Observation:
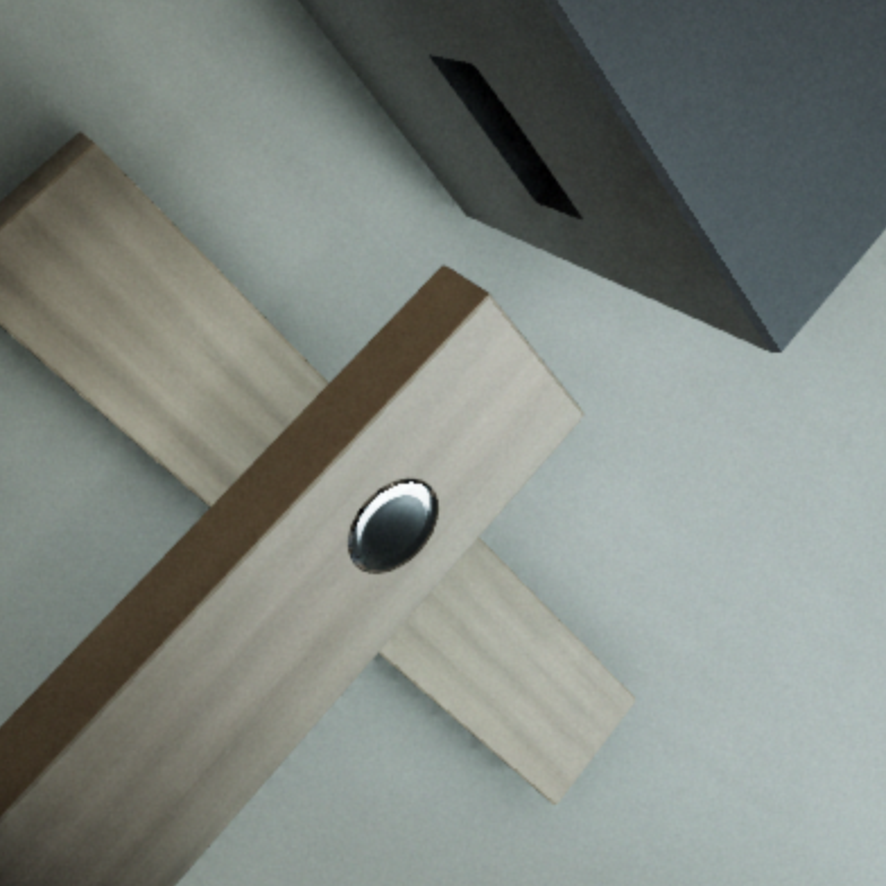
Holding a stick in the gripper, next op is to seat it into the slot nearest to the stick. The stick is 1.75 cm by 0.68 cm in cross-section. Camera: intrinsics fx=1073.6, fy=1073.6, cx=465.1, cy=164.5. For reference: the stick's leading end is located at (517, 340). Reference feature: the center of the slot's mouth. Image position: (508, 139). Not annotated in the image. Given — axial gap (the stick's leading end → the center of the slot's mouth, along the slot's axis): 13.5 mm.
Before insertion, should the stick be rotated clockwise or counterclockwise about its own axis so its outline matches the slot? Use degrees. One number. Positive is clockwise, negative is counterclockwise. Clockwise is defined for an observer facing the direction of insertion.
-8
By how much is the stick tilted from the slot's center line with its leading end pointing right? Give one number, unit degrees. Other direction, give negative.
-1
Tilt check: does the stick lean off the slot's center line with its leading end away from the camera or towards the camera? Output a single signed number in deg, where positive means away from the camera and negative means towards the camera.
-1
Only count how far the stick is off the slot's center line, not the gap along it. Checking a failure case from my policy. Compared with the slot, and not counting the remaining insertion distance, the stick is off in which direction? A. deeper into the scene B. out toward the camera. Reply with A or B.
B
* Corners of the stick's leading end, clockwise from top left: (443, 260), (491, 290), (587, 415), (539, 381)
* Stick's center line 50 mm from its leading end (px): (46, 857)
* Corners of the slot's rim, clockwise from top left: (427, 54), (475, 64), (587, 222), (535, 202)
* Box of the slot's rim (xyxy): [427, 54, 587, 222]
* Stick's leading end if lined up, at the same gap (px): (403, 243)
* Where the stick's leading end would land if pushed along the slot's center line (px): (624, 225)
